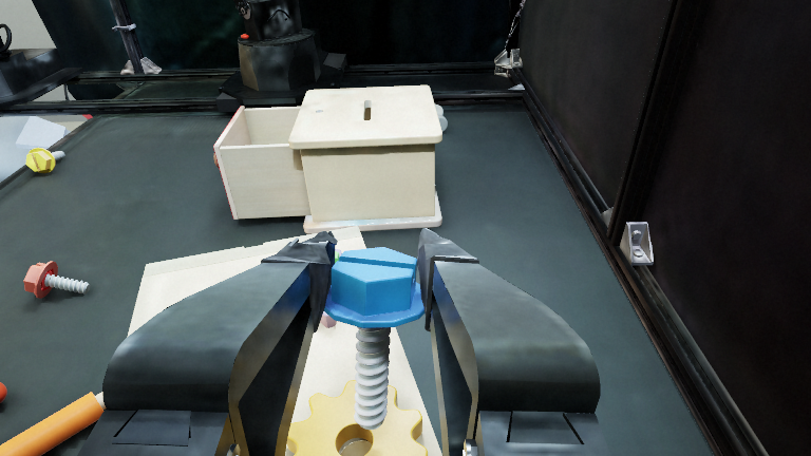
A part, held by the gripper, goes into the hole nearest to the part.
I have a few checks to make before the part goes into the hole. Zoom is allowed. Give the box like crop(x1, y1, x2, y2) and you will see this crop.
crop(280, 236, 500, 456)
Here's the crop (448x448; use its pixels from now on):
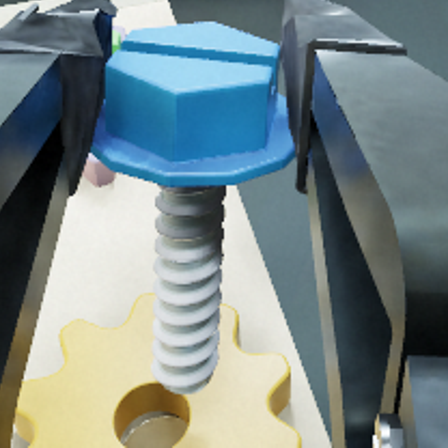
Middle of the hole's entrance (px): (151, 417)
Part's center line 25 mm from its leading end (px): (188, 246)
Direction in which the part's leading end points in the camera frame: [-0.05, 0.94, 0.33]
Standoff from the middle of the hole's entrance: 13 mm
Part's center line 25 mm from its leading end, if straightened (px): (173, 277)
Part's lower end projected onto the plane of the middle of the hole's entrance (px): (189, 414)
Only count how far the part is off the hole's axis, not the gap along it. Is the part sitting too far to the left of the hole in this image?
No
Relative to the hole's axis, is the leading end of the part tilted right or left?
Left
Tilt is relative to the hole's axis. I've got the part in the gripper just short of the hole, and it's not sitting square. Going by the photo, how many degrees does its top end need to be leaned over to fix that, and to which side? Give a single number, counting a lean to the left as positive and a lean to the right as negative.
7°
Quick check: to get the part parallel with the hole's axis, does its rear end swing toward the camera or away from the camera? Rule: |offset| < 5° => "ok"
Toward
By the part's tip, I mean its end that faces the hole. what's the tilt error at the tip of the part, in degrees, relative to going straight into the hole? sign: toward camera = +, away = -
+15°
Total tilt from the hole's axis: 16°
